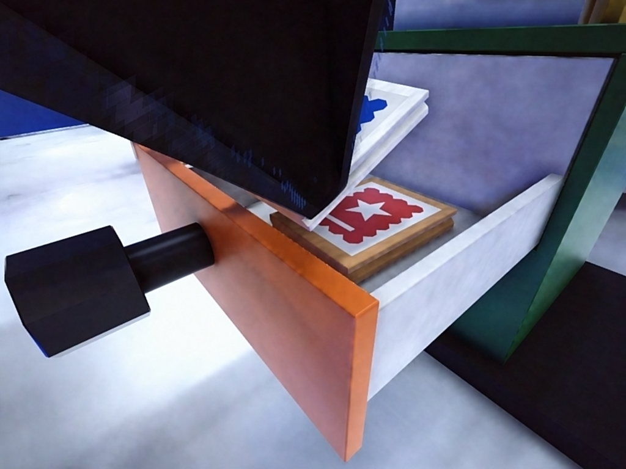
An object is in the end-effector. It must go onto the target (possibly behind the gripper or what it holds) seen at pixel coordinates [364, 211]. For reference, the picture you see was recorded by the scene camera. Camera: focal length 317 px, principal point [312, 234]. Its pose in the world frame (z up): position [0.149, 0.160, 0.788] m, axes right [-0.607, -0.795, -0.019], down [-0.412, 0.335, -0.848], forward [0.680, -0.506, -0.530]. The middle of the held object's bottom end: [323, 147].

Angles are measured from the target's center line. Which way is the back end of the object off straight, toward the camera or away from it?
Toward the camera, by 22°.
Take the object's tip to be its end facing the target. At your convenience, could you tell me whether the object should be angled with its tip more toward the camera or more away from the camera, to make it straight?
Toward
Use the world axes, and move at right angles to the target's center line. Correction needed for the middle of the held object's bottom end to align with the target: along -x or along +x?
-x
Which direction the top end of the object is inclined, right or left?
It is inclined to the left.
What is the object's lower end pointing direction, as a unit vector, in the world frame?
[0.13, -0.39, -0.91]
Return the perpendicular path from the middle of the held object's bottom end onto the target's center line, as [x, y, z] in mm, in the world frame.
[-7.0, -8.7, 0.0]
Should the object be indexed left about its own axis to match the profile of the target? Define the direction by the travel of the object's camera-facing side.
yes
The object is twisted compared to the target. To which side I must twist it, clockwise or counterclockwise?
Clockwise
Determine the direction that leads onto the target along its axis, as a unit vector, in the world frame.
[0.00, 0.00, -1.00]
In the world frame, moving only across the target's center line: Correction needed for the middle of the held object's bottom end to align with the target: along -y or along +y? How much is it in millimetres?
8.7 mm -y
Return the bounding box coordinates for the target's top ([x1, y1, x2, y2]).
[268, 176, 459, 269]
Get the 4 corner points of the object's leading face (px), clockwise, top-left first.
[224, 178], [331, 89], [428, 113], [311, 232]
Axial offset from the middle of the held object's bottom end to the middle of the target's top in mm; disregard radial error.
18.0 mm
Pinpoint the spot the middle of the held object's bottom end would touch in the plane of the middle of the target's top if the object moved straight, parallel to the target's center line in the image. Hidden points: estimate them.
[323, 212]
